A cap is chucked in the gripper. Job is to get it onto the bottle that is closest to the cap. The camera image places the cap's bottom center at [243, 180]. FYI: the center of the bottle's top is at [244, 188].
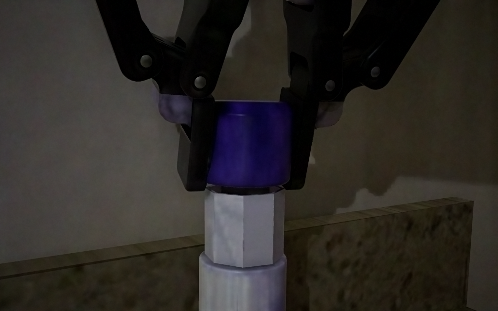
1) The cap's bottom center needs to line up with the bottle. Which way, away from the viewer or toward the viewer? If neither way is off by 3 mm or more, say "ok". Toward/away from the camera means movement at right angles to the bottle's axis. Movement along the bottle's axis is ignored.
ok

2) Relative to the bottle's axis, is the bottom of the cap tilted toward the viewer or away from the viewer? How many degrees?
1 degree toward

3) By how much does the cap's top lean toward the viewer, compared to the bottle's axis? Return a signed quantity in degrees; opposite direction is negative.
-1

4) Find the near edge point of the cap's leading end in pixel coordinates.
[243, 188]

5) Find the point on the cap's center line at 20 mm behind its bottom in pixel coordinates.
[244, 130]

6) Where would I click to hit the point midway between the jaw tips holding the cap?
[239, 183]

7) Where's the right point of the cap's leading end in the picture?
[289, 181]

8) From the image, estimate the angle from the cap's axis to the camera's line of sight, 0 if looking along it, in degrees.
81

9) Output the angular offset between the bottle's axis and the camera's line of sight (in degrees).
79

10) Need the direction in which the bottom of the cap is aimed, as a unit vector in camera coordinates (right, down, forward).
[-0.02, 0.99, 0.11]

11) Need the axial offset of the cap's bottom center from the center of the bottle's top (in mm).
3.0

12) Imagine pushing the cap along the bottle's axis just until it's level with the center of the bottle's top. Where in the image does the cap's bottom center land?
[243, 188]

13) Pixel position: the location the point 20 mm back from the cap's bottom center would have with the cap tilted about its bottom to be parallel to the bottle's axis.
[244, 130]
